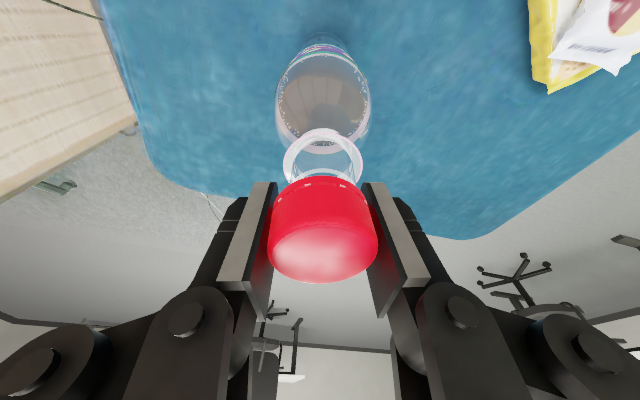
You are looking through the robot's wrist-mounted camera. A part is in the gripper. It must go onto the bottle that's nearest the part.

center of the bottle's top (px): [322, 197]
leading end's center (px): [320, 214]
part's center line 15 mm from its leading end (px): [323, 253]
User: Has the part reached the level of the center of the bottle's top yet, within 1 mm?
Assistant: no
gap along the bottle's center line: 8.3 mm
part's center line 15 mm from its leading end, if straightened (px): [319, 254]
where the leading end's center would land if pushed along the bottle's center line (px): [320, 196]
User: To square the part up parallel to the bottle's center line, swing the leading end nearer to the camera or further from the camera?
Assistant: nearer
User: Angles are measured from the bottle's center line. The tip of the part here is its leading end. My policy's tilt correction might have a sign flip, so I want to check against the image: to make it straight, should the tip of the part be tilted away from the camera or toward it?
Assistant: The tip should be tilted toward the camera.
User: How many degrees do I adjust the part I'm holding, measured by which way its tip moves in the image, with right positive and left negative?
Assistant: 3°
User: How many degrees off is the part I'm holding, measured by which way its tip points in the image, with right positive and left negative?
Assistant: -3°
